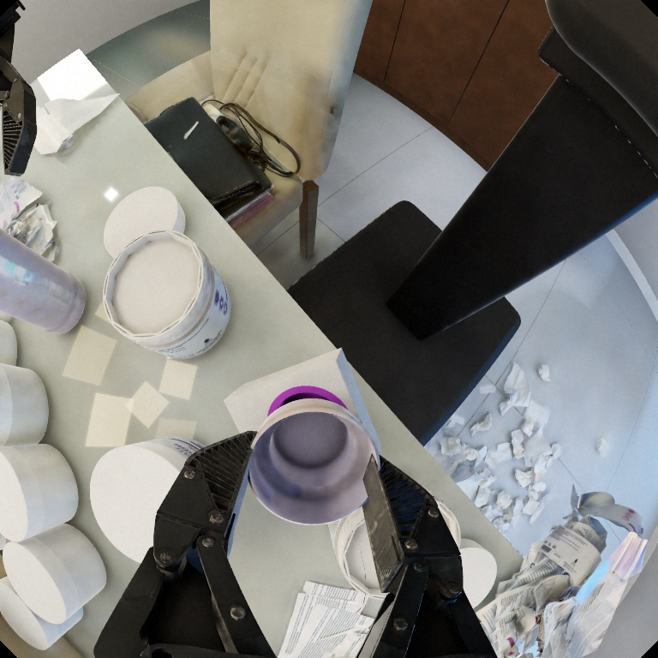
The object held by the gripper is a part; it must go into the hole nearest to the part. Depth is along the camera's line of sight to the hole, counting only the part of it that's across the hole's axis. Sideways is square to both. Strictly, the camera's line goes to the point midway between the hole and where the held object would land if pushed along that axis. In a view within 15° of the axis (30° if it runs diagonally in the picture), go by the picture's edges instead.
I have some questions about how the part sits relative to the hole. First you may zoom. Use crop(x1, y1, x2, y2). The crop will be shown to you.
crop(230, 370, 420, 560)
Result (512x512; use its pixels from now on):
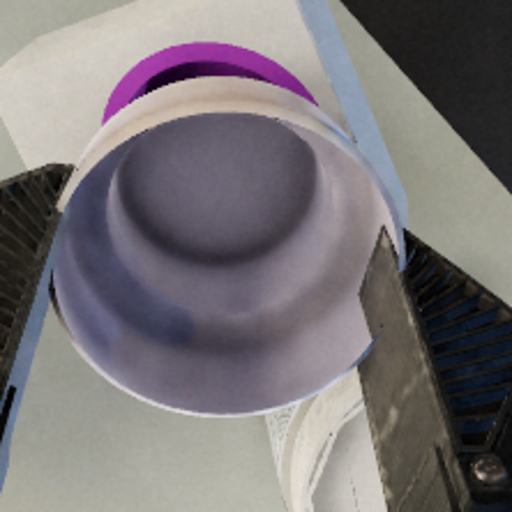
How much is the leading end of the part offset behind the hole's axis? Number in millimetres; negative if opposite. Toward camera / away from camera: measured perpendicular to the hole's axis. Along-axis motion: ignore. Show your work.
Leading end at (216,172), hole at (213,152)
Gap along the axis ≈ 5.3 mm
Pushed straight in, it lands at (220,162)
Its miss has a component of 7.1 px away from the viewer
Scale that way ≈ 3.57 px/mm
Offset = 7.1 / 3.57 = 2.0 mm
So: 2.0
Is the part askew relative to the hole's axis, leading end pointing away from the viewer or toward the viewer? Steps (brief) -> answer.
Leading end at (216,172)
50 mm back along its center line: (225,261)
If it were straight, that would be at (167,294)
The difference has a component of 46.3 px toward the viewer
At about 4.24 px/mm, that's 46.3 / 4.24 = 10.9 mm
Its tail end leans asin(10.9 / 50) = 13° that way, so its leading end points away from the viewer
So: Away
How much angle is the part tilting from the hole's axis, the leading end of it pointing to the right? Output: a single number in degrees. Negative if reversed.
-8
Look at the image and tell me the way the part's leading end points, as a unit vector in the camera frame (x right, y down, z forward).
[-0.09, 0.00, 1.00]
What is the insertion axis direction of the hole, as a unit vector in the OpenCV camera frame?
[0.13, -0.15, 0.98]
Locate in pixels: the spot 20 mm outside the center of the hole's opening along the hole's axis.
(197,191)
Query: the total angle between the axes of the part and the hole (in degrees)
15
